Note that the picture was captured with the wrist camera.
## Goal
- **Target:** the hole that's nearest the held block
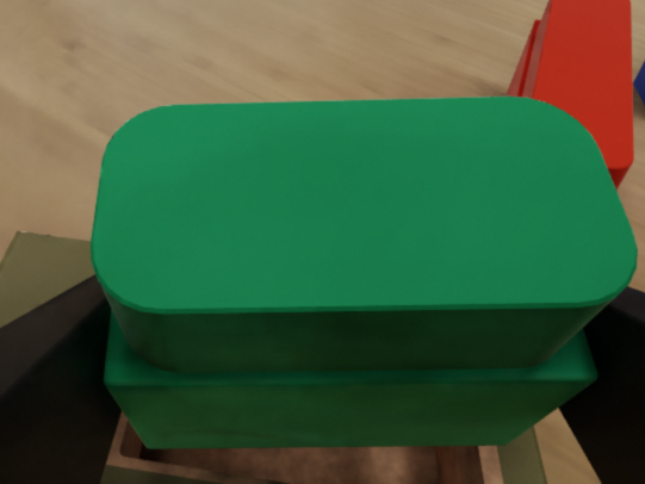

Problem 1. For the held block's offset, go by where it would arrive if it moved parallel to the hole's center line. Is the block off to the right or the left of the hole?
It's off to the right.

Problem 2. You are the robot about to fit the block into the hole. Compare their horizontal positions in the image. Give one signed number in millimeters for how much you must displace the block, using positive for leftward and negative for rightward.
+0.9 mm

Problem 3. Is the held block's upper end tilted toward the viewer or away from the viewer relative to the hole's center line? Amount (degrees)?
16.0° toward

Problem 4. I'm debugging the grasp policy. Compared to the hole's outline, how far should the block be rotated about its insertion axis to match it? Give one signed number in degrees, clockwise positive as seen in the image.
7.7°

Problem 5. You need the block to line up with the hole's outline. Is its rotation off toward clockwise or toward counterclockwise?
It's off toward counterclockwise.

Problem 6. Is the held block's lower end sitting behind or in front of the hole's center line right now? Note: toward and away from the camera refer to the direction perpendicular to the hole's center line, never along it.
in front

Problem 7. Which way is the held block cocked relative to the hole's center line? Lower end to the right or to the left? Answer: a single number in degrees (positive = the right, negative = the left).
0.8
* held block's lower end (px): [318, 356]
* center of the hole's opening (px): [304, 394]
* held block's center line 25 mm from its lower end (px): [329, 304]
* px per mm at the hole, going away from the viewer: 4.4
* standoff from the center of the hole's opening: 16.2 mm
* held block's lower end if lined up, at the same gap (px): [315, 348]
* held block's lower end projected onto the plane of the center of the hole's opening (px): [307, 402]
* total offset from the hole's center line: 1.9 mm
